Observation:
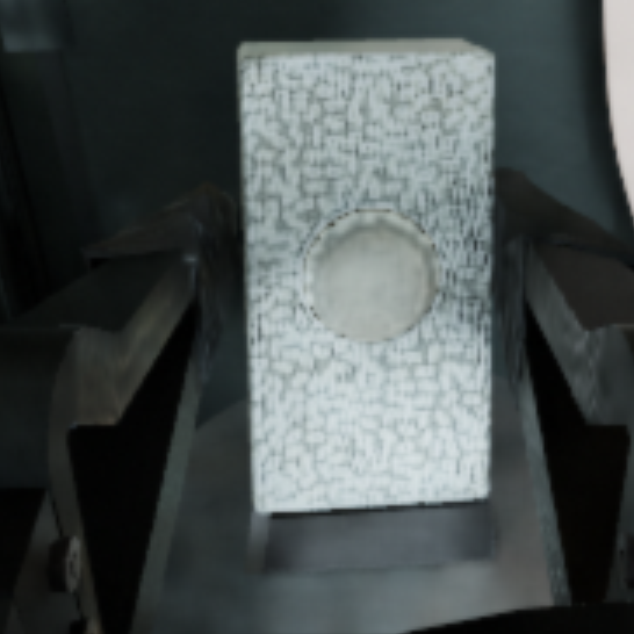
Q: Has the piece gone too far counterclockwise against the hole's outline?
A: Yes
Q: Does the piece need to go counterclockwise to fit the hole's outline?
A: No
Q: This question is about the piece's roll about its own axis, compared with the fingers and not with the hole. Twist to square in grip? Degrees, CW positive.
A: +7.6°
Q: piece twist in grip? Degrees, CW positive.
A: -7.6°
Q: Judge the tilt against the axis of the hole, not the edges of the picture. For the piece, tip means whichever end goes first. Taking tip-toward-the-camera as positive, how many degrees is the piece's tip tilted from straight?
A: 15.0 degrees
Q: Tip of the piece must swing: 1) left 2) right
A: 2
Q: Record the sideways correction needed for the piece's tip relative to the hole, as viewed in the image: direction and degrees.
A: Right, 7.6°
